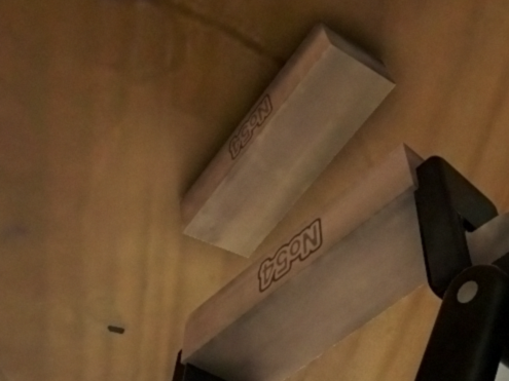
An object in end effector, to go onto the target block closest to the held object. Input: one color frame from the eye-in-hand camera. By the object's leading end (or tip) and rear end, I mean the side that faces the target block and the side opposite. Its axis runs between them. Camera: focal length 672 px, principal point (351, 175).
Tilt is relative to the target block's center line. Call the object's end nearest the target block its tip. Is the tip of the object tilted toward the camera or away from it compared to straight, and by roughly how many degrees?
Away from the camera, 1.6°
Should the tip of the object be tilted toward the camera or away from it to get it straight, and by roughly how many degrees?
Toward the camera, 1.6°
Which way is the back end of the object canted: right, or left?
It's canted left.
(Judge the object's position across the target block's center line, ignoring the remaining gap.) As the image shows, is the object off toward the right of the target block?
Yes
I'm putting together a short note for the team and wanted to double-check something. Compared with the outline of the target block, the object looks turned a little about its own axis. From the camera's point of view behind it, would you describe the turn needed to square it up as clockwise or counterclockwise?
Counterclockwise
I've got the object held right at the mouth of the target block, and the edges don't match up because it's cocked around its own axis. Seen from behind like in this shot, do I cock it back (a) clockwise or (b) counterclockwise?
b
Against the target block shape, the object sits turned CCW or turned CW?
CW
